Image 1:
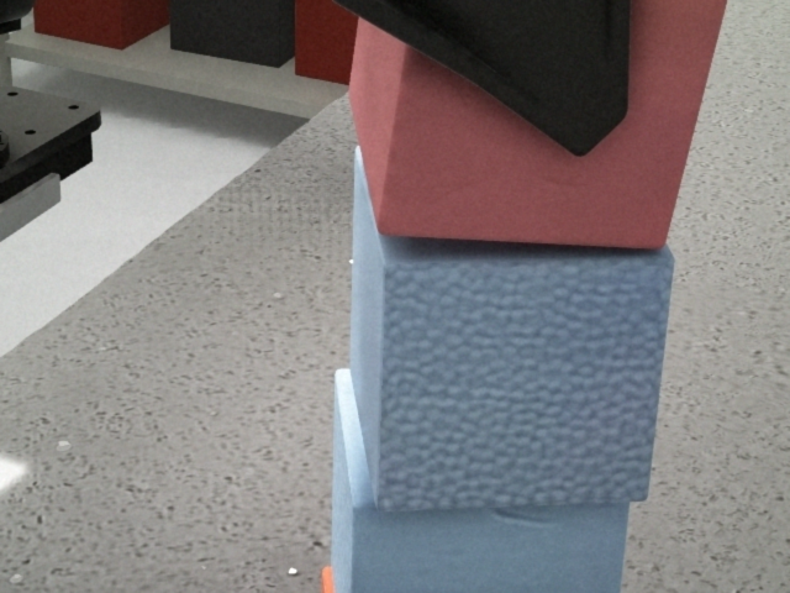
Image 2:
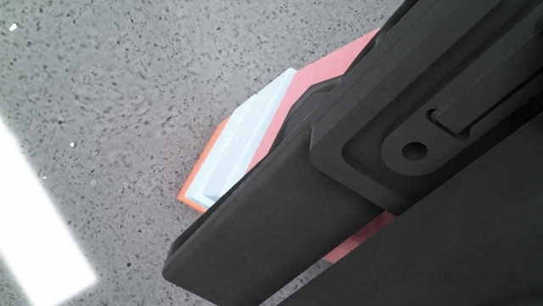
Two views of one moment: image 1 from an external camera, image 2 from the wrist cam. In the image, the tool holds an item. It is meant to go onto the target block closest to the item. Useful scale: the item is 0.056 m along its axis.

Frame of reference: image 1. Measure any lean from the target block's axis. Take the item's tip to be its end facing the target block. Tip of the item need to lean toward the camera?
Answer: Yes

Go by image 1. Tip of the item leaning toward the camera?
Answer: No

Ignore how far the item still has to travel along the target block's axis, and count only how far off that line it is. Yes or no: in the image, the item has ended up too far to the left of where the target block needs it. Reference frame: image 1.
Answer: Yes

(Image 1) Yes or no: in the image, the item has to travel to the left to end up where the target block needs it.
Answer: No

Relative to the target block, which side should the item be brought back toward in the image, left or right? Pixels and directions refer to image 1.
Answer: Right

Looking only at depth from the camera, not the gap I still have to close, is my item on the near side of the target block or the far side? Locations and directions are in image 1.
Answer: It's on the near side.

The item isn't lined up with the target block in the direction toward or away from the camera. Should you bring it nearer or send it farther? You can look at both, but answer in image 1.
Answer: Farther

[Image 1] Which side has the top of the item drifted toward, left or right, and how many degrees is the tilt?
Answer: Right, 7°
